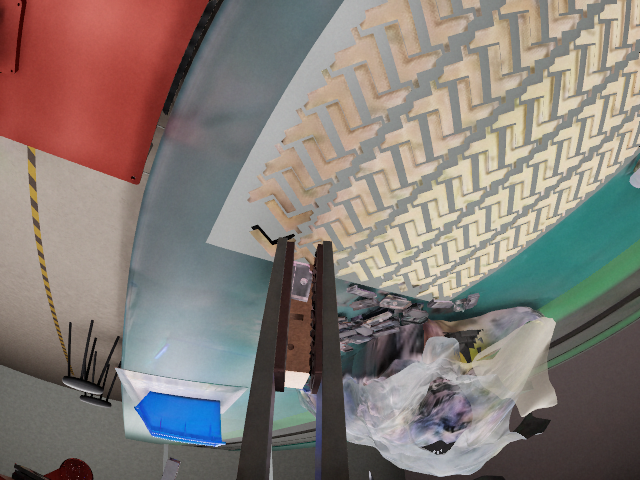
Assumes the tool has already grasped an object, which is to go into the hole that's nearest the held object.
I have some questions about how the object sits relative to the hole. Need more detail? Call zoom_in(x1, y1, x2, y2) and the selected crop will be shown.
zoom_in(260, 250, 360, 350)
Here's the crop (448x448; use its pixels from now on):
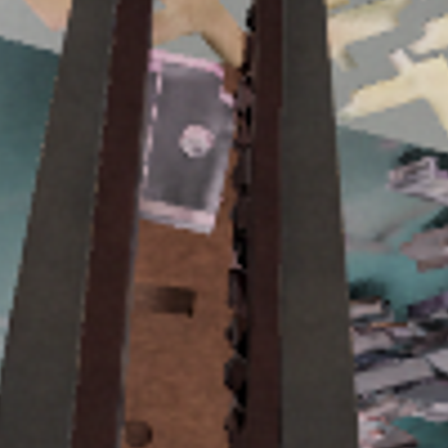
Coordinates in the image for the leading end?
(171, 215)
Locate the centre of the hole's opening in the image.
(151, 297)
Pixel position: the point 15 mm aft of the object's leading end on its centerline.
(188, 114)
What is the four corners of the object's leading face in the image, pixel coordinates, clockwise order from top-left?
(130, 196), (216, 215), (212, 234), (125, 215)
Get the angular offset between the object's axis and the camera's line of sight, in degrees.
40.2°
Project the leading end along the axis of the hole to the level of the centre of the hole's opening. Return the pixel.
(156, 281)
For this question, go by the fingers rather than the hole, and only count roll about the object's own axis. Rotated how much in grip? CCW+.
-7.9°
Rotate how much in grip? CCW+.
+7.9°
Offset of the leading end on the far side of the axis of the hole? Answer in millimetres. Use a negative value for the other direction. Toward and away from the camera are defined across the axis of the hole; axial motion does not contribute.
2
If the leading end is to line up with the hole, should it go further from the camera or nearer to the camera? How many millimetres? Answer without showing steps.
nearer, 2 mm
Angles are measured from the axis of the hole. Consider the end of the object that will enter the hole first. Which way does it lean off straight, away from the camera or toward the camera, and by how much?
Toward the camera, 10.9°
